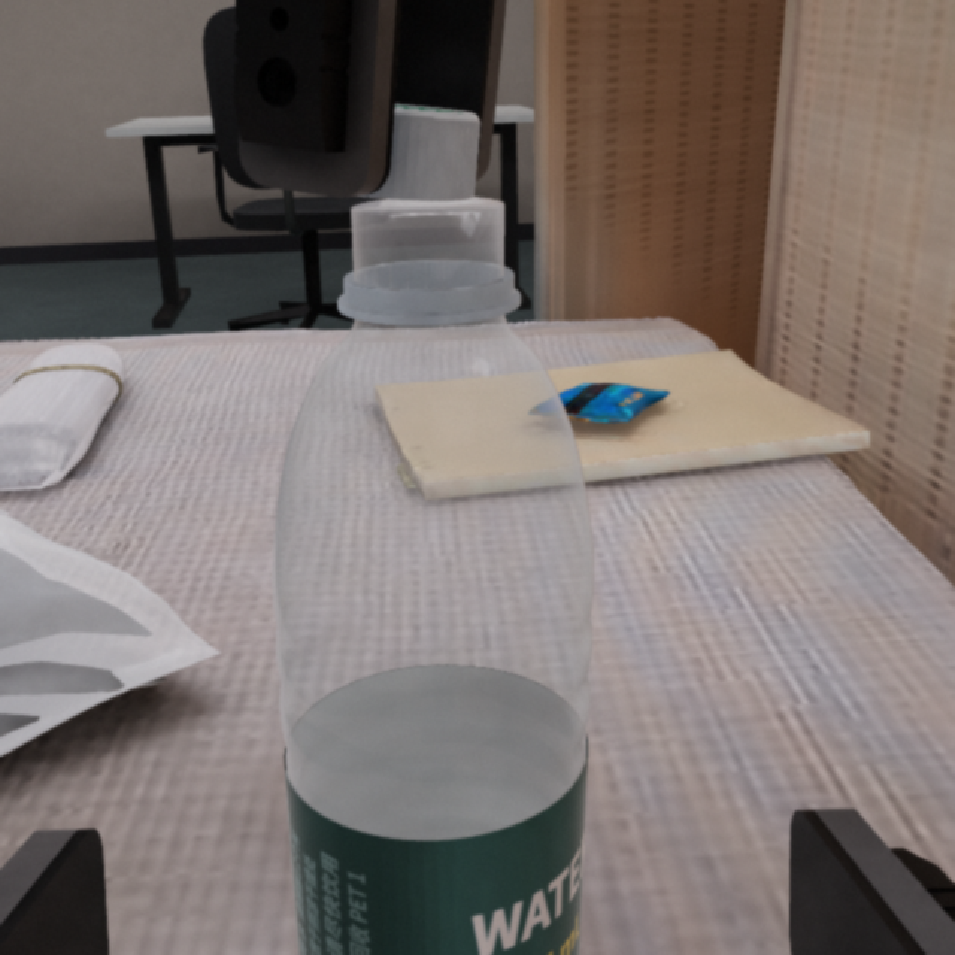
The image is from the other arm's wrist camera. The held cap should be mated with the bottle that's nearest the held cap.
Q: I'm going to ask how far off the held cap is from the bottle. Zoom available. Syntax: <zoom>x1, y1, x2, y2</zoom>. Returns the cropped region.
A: <zoom>130, 0, 630, 500</zoom>
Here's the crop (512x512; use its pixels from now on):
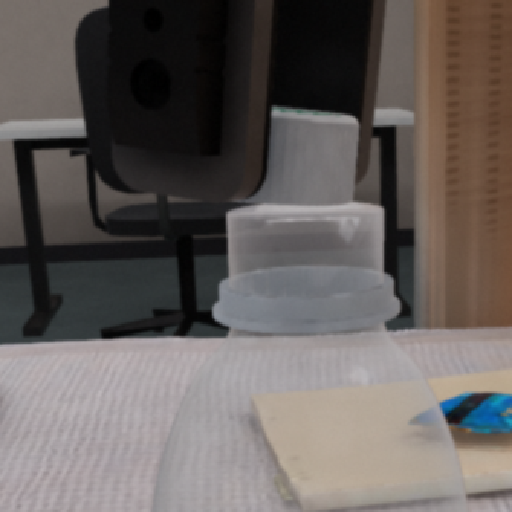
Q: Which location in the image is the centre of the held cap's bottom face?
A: [255, 193]
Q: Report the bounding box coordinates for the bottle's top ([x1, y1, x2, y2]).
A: [226, 200, 384, 221]
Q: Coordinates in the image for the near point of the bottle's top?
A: [307, 221]
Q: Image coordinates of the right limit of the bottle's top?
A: [384, 207]
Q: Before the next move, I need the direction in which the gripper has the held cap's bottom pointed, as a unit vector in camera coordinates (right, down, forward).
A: [-0.09, 0.94, 0.33]
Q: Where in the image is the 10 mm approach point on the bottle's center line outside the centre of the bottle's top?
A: [302, 147]
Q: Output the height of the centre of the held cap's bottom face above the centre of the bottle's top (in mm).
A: 3.8
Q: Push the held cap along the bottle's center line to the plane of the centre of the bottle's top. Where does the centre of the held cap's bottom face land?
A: [256, 218]
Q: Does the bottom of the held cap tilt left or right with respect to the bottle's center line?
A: left
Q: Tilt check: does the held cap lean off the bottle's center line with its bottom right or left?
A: left
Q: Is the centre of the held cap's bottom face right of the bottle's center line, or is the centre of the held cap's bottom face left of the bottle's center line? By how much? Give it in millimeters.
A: 7.9 mm left
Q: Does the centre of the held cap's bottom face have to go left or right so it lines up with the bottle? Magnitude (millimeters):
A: 7.9 mm right
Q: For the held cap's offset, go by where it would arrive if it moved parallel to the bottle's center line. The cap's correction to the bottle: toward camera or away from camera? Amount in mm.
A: Away from camera, 7.1 mm.
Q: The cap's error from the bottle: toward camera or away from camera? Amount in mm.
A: Toward camera, 7.1 mm.
